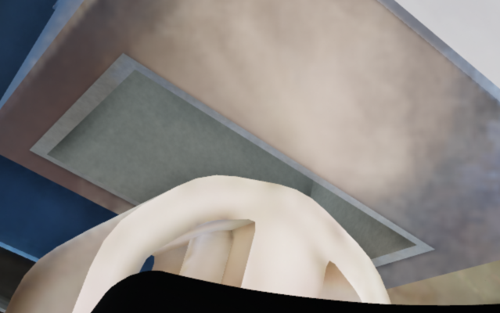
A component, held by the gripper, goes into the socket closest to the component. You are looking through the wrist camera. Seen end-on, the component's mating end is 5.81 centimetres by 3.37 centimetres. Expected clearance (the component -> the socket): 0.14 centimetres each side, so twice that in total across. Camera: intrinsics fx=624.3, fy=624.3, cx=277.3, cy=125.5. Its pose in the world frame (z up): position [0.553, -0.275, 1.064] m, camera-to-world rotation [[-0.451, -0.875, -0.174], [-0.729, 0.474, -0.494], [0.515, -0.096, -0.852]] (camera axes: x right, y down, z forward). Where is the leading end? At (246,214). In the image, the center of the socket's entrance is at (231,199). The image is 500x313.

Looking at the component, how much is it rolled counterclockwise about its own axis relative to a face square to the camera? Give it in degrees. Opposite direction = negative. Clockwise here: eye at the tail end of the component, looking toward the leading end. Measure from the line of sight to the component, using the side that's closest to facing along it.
-29.4
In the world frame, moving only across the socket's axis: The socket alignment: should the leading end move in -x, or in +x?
+x
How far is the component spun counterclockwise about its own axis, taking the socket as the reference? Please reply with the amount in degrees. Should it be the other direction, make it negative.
-0.3
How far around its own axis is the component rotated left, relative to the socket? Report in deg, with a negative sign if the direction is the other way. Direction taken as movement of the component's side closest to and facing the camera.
-0.3
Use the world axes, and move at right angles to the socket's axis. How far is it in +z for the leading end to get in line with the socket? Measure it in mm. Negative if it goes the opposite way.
-1.7
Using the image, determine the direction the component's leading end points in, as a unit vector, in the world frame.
[0.53, -0.81, -0.25]
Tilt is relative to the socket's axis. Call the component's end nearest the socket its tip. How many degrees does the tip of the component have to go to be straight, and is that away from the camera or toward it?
4.7°, away from the camera
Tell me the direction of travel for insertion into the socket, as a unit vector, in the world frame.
[0.49, -0.81, -0.33]
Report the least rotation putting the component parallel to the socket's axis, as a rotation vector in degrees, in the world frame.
[3, 3, -2]
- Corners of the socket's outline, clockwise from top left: (46,154), (135,69), (417,245), (293,283)
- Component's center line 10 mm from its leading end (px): (232,266)
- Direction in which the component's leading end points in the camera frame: [0.22, -0.83, 0.52]
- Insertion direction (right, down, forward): [0.20, -0.78, 0.59]
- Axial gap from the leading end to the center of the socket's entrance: 2.4 mm
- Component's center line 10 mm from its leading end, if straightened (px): (233,264)
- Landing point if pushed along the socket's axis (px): (249,203)
